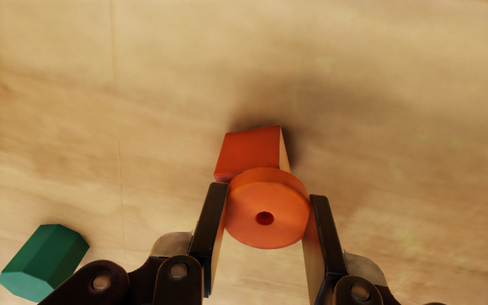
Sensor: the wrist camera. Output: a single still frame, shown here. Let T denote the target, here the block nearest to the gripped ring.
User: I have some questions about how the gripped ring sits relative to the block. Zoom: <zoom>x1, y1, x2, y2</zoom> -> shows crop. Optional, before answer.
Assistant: <zoom>160, 90, 370, 300</zoom>
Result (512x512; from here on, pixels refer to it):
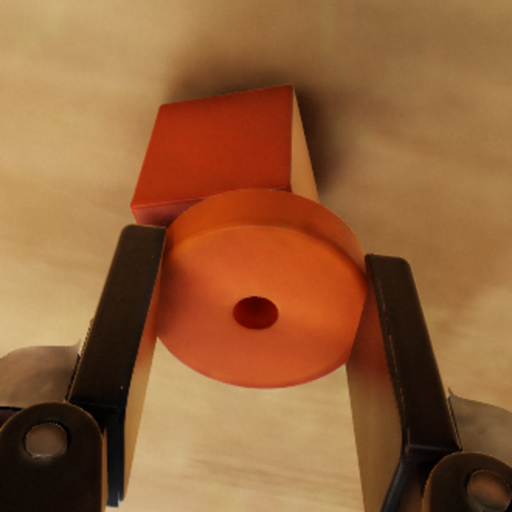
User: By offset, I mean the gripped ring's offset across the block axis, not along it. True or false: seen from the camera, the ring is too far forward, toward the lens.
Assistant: True
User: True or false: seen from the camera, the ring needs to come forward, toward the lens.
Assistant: False
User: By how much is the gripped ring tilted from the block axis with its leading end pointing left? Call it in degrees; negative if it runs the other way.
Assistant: +1
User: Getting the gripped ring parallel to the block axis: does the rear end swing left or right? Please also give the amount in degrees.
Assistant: 1 degree left
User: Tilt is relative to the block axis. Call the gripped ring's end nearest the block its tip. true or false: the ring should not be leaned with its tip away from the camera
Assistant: true
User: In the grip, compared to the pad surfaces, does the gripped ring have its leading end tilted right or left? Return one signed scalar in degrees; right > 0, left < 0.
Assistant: 0
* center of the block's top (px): (229, 266)
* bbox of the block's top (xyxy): [126, 184, 324, 333]
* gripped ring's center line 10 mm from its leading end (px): (258, 314)
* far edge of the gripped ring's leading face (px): (252, 348)
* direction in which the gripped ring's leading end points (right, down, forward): [0.09, -0.52, 0.85]
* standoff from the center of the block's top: 1.8 mm
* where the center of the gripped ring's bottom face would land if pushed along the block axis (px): (260, 266)
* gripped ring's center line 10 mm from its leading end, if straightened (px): (257, 318)
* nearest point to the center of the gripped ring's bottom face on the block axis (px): (229, 273)
